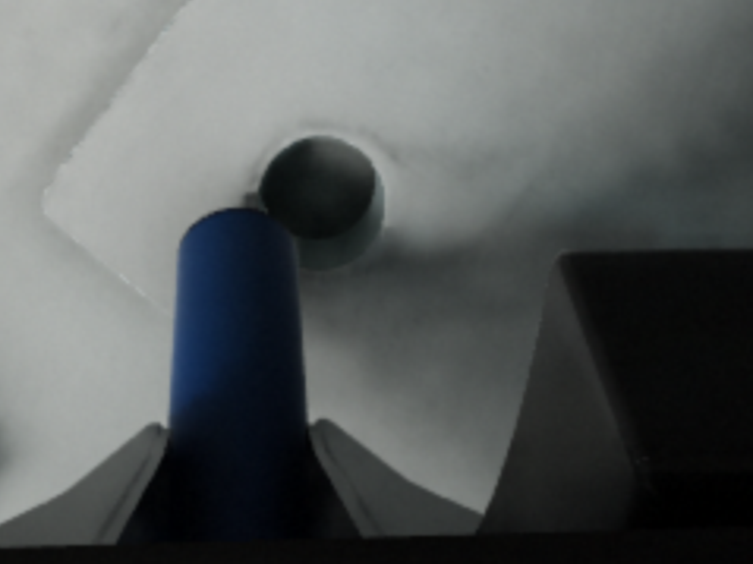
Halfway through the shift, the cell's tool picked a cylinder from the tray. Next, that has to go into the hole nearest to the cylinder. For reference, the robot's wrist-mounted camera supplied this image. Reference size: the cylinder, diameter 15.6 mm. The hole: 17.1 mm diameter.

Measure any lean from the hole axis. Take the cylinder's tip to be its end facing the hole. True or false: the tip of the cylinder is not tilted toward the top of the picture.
False
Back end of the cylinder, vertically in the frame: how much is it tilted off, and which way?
25°, down
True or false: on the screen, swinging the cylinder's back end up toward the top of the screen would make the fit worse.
False
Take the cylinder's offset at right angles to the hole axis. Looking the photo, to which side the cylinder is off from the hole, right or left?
Left
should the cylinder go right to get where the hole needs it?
yes
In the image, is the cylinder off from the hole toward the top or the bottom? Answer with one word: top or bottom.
bottom
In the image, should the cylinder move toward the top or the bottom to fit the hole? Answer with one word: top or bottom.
top
